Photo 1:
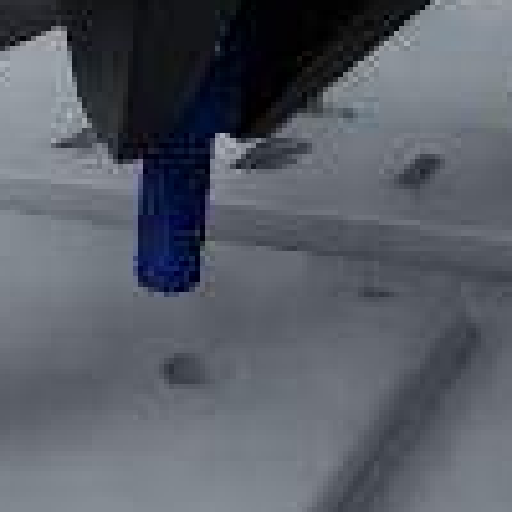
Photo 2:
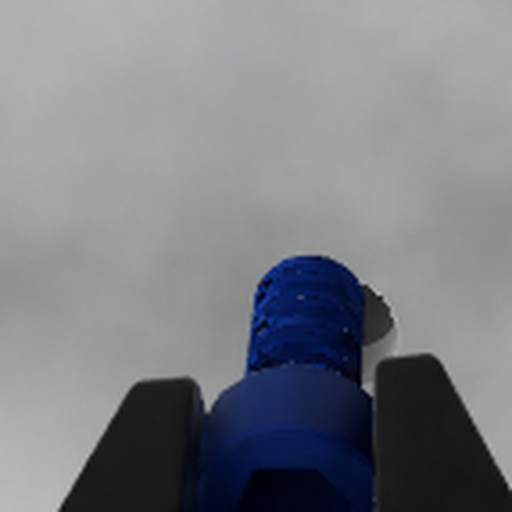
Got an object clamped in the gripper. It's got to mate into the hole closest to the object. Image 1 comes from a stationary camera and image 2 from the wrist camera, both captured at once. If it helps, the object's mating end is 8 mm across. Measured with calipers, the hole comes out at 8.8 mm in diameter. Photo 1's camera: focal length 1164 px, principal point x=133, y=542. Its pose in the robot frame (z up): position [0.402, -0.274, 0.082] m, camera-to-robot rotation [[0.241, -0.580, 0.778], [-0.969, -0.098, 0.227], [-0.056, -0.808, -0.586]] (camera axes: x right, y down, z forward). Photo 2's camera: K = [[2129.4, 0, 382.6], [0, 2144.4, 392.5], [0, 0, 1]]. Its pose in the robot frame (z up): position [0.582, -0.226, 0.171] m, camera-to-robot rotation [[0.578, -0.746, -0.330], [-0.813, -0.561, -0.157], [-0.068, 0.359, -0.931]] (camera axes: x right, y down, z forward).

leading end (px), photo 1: x=167, y=276
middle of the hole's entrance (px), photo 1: x=198, y=368
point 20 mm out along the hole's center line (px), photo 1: x=194, y=211
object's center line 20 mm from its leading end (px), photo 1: x=180, y=117
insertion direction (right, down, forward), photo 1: [0.06, 0.81, 0.59]
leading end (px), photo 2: x=309, y=300
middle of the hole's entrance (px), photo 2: x=339, y=334
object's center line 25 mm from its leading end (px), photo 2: x=294, y=486
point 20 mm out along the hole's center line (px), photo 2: x=314, y=431
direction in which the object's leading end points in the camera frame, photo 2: [0.01, -0.50, 0.86]
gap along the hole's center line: 10.0 mm
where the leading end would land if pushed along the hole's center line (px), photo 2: x=322, y=258
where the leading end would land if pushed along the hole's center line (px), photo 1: x=170, y=350
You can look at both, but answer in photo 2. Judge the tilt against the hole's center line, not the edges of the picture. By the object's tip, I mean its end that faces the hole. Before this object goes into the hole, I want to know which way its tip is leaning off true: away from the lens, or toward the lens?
Toward the lens
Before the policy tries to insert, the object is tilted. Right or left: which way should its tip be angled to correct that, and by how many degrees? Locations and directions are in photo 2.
Right, 6 degrees
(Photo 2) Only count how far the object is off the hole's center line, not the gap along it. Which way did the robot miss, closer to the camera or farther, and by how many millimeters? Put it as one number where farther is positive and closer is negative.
-5.6 mm
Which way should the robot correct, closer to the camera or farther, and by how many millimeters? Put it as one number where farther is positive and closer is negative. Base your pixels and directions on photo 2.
+5.6 mm
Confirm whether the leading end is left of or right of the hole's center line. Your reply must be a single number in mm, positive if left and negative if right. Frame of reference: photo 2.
2.9
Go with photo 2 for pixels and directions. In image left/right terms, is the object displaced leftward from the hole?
Yes
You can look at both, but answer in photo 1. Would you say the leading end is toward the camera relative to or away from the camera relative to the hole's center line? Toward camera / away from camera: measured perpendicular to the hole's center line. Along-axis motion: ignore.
away
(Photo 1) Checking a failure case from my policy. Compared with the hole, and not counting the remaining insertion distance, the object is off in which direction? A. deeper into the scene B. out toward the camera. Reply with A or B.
A
